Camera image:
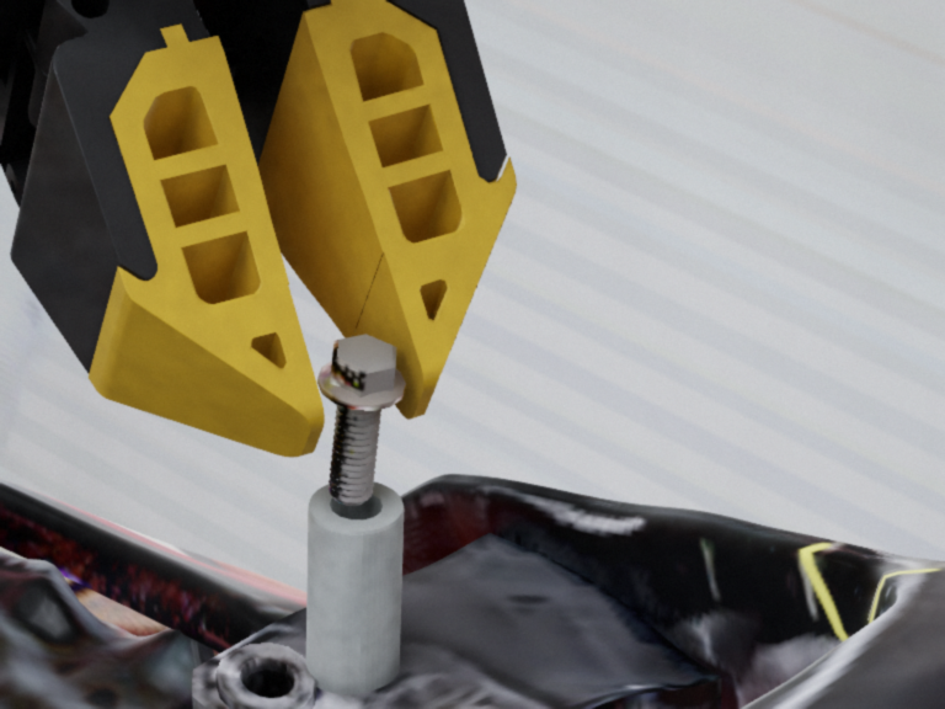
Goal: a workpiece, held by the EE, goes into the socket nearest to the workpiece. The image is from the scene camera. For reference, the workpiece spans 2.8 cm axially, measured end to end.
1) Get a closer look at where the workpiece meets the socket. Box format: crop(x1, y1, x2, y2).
crop(240, 380, 460, 600)
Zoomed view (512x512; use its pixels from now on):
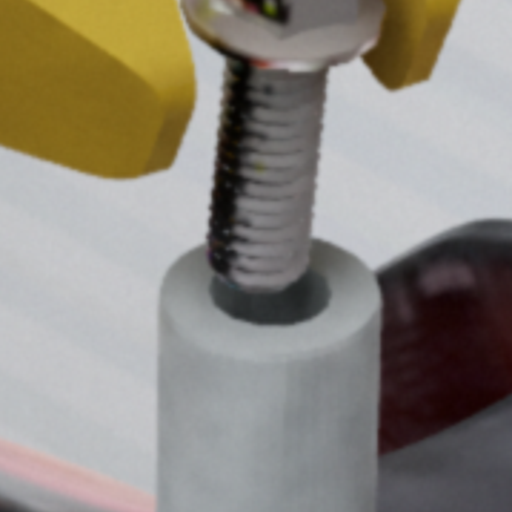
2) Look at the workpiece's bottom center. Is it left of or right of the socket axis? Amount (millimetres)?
left, 1.0 mm
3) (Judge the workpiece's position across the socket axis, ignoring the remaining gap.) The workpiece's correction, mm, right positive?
1.0 mm
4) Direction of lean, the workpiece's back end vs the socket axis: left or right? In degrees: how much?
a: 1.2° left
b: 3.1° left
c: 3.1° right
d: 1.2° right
c
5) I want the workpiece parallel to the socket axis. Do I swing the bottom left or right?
right
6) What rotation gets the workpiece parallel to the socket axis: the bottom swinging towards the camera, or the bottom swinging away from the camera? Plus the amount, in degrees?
towards, 1.8°
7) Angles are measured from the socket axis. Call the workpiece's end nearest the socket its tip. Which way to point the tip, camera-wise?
Toward the camera.
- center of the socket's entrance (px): (270, 291)
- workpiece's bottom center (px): (255, 270)
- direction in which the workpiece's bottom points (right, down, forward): [-0.09, 0.84, 0.54]
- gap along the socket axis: 2.0 mm
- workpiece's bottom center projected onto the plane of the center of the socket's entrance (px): (255, 294)
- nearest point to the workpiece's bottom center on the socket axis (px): (270, 267)
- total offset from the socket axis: 1.1 mm
